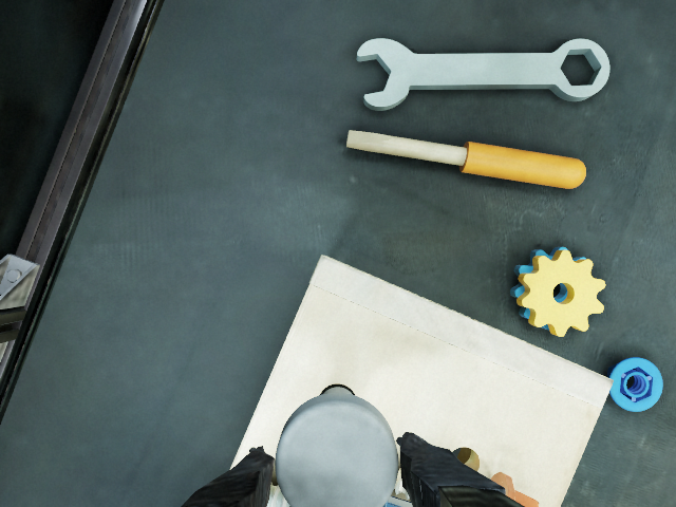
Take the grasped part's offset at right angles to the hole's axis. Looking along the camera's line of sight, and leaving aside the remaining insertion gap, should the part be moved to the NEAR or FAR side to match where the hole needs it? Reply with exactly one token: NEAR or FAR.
FAR
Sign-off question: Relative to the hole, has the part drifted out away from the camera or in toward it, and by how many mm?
In toward the camera, 1.6 mm
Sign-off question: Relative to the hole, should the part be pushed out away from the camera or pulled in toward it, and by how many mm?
Out away from the camera, 1.6 mm
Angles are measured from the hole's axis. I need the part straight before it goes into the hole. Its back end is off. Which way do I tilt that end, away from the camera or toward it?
Away from the camera.
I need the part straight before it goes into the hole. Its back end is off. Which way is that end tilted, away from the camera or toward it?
Toward the camera.
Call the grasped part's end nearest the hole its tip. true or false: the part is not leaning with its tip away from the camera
false
